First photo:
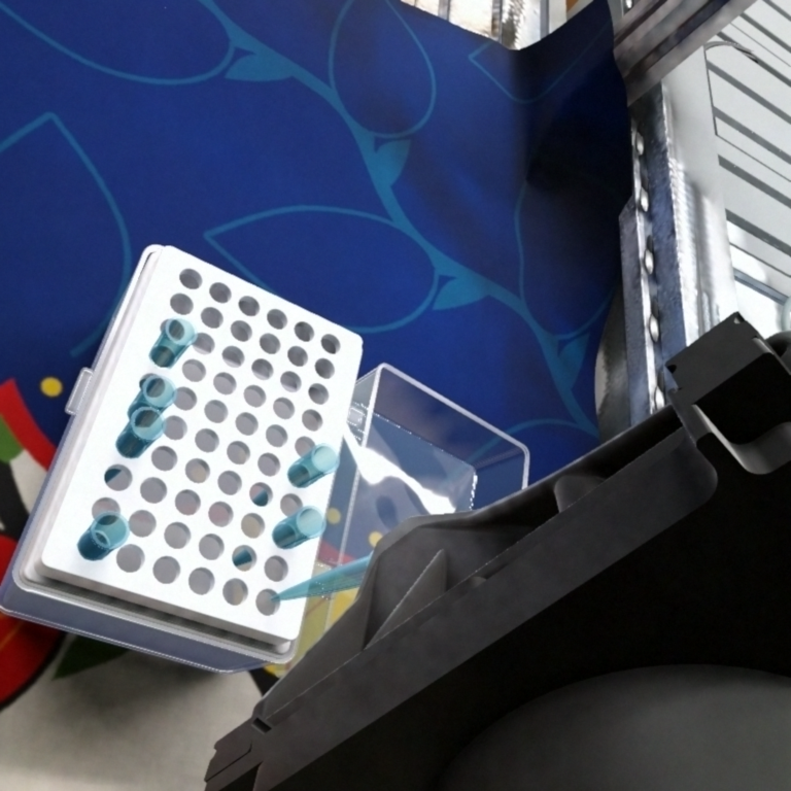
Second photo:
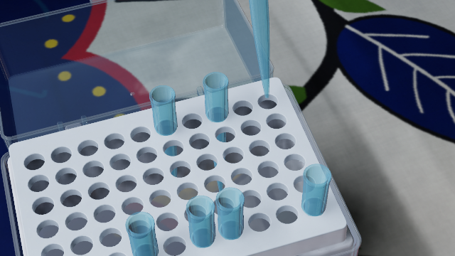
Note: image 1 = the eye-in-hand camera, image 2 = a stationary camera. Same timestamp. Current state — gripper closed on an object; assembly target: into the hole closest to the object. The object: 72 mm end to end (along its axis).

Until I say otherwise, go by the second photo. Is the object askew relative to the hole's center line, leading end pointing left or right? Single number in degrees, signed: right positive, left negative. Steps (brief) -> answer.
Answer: Leading end at (267, 96)
30 mm back along its center line: (261, 37)
If it were straight, that would be at (266, 43)
The difference has a component of 5.0 px left
At about 2.7 px/mm, that's 5.0 / 2.7 = 1.9 mm
Its tail end leans asin(1.9 / 30) = 4° that way, so its leading end points right
Answer: 4
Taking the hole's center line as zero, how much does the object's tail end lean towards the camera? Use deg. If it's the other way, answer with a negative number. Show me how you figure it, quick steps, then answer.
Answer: Leading end at (267, 96)
30 mm back along its center line: (261, 37)
If it were straight, that would be at (266, 43)
The difference has a component of 7.0 px farther from the camera
At about 1.92 px/mm, that's 7.0 / 1.92 = 3.6 mm
Its tail end leans asin(3.6 / 30) = 7° that way, so its leading end points closer to the camera
Answer: -7
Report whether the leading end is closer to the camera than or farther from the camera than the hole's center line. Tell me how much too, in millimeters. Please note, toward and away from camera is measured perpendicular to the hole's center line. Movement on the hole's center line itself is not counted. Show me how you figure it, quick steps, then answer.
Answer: The second photo: leading end at (267, 96), hole at (267, 101)
The first photo: leading end at (272, 599), hole at (268, 602)
Let g be the gap along the axis, d the offset away from the second photo's camera, and s the offset to the right in the second photo
s ≈ -0.4 mm
In the second photo it looks 1.7 mm out along the axis: 0.65 g + 0.76 d = 1.7
In the first photo it looks -0.4 mm across the axis (down is positive): 0.84 d + 0.55 s = -0.4
Solving: g = 2.9 mm, d = -0.2 mm
Answer: Closer, 0.2 mm
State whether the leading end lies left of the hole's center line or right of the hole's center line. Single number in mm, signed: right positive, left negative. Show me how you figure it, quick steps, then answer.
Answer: Leading end at (267, 96), hole at (267, 101)
Gap along the axis ≈ 2.9 mm
Pushed straight in, it lands at (267, 101)
Its miss has a component of 0.9 px left
Scale that way ≈ 2.51 px/mm
Offset = 0.9 / 2.51 = 0.4 mm
Answer: -0.4
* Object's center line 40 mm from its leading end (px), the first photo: (351, 575)
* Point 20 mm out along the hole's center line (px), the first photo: (296, 589)
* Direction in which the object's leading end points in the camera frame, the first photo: [-0.62, 0.33, 0.71]
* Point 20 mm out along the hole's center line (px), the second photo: (267, 67)
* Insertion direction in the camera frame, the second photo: [0.04, 0.63, 0.78]
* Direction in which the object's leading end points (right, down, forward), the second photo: [0.10, 0.72, 0.69]
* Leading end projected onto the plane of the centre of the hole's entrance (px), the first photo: (268, 601)
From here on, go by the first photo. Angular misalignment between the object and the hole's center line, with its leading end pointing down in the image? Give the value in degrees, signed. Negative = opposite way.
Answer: -4
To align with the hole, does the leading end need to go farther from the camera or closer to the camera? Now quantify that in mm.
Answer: Closer, 0.2 mm
